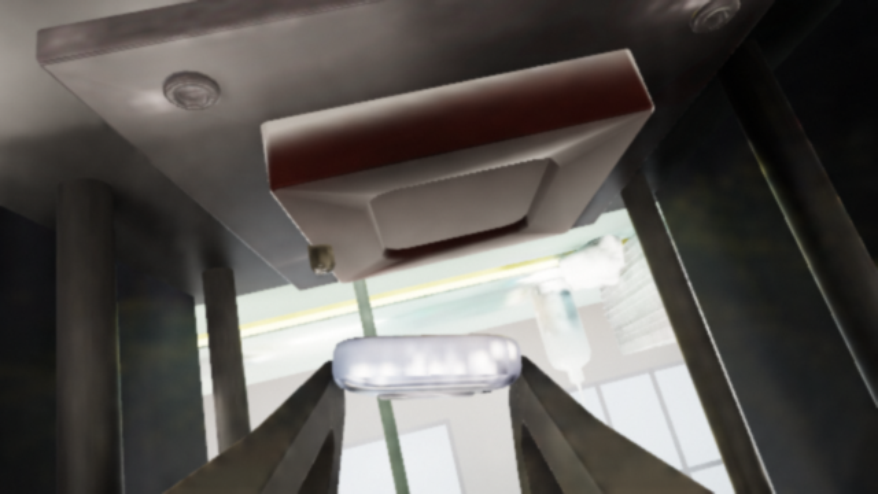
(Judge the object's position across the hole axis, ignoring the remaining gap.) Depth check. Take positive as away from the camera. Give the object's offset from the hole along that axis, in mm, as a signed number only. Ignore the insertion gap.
-8.1
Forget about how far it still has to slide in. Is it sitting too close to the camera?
Yes
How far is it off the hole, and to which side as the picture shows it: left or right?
16.5 mm to the left
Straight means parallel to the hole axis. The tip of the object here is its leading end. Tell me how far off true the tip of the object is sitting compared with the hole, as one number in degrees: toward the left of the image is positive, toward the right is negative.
-12°
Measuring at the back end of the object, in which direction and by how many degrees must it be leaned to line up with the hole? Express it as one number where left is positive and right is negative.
-12°
